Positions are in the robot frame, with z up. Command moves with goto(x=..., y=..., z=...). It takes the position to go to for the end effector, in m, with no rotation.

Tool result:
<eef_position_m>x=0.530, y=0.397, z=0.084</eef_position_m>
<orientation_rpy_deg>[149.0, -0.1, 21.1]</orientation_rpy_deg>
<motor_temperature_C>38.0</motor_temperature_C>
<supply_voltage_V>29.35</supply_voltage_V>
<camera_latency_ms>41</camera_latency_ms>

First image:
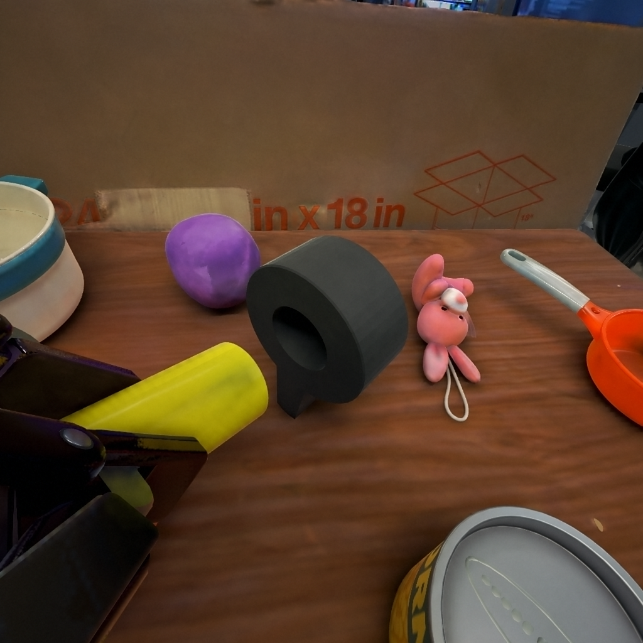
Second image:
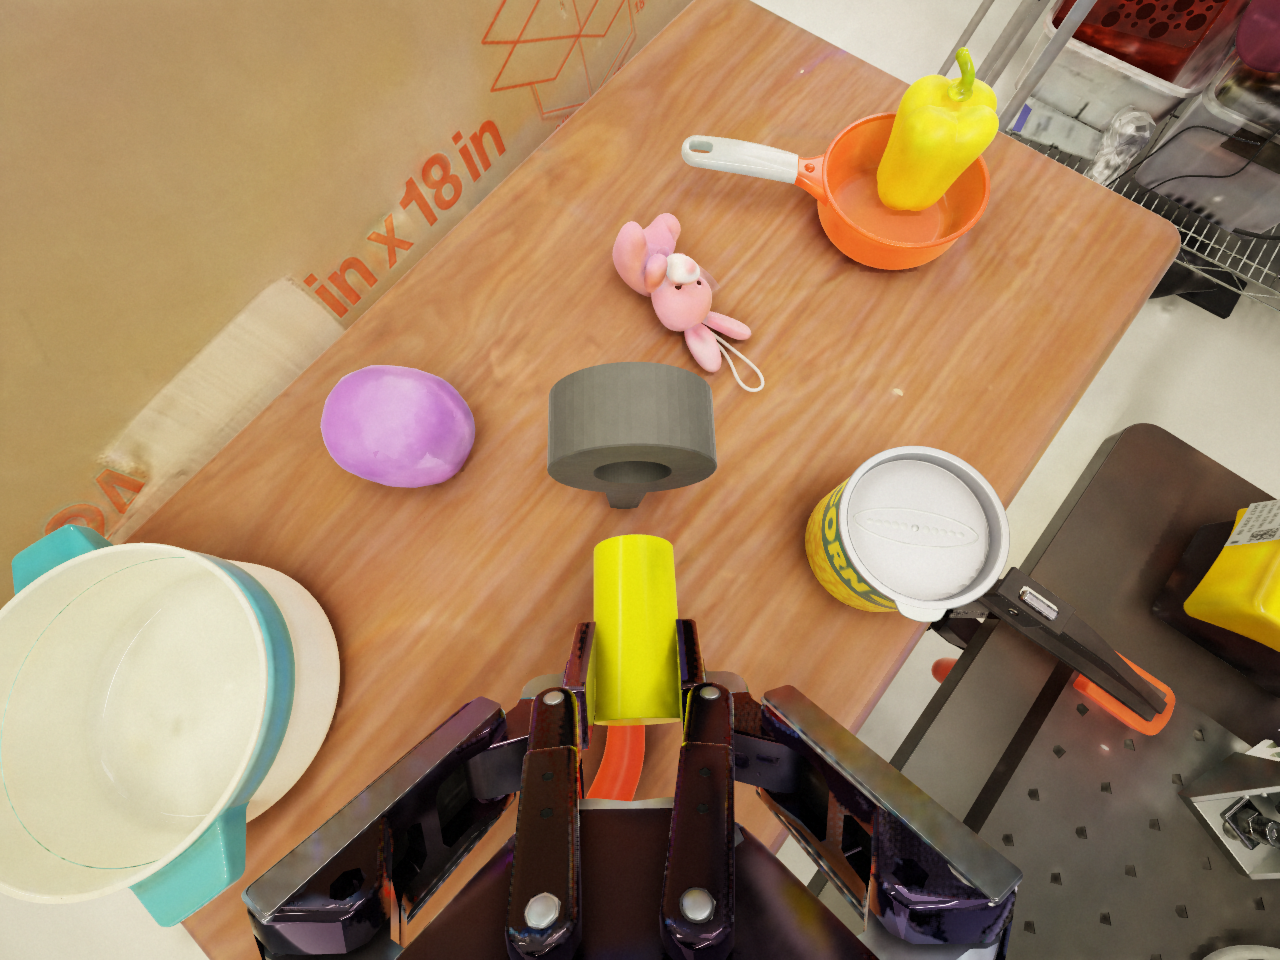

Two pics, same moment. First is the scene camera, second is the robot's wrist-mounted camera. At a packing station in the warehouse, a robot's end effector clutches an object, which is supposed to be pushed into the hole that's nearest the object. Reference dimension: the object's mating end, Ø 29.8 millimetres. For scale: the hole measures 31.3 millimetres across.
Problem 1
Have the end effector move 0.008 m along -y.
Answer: goto(x=0.530, y=0.389, z=0.084)
